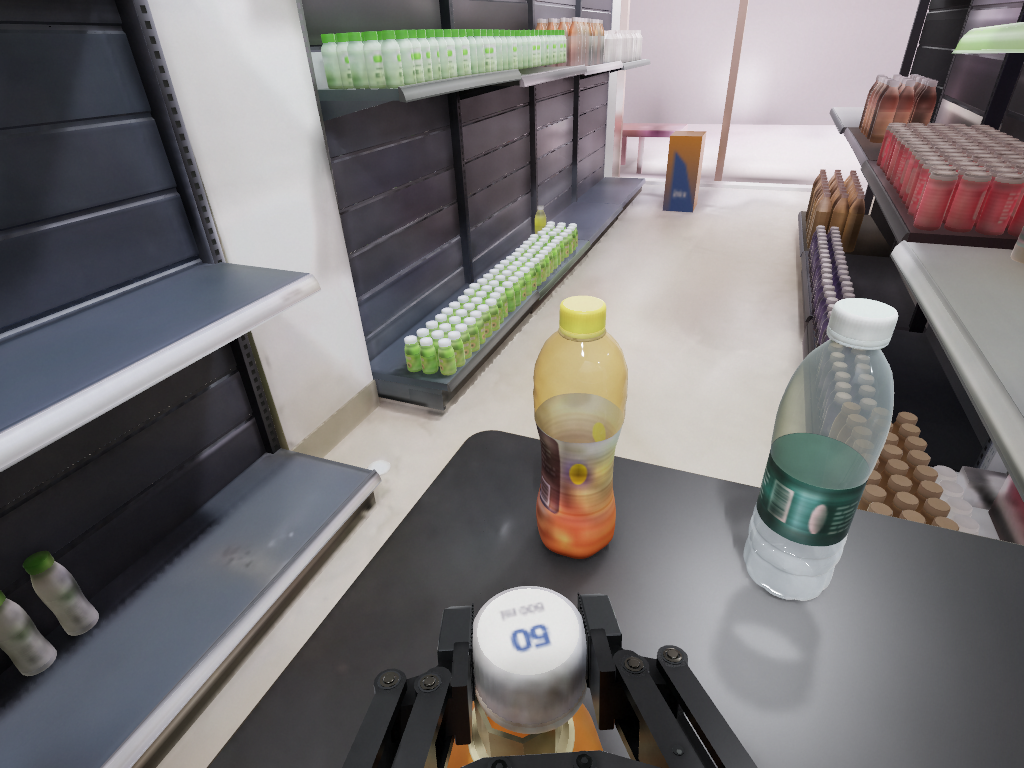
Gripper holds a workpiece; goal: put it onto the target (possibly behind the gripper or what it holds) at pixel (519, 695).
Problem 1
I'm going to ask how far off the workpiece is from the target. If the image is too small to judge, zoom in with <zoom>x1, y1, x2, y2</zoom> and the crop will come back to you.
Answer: <zoom>460, 558, 670, 768</zoom>
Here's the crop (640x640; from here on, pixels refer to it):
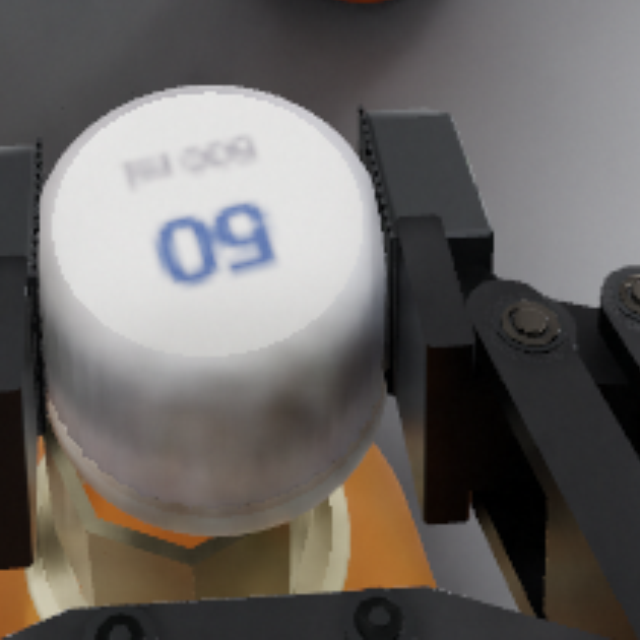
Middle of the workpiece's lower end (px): x=215, y=365
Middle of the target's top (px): x=179, y=419
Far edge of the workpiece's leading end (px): x=207, y=219
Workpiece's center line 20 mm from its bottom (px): x=207, y=219
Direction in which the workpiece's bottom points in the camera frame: [0.05, 0.89, 0.46]
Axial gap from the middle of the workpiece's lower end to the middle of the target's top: 8.3 mm
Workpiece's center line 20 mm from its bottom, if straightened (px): x=210, y=233
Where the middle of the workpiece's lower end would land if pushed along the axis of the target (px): x=217, y=415
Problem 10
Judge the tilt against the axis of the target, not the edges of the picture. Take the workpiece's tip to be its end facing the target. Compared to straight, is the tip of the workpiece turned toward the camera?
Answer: Yes
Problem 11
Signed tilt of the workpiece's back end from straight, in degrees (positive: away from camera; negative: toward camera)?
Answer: +4°
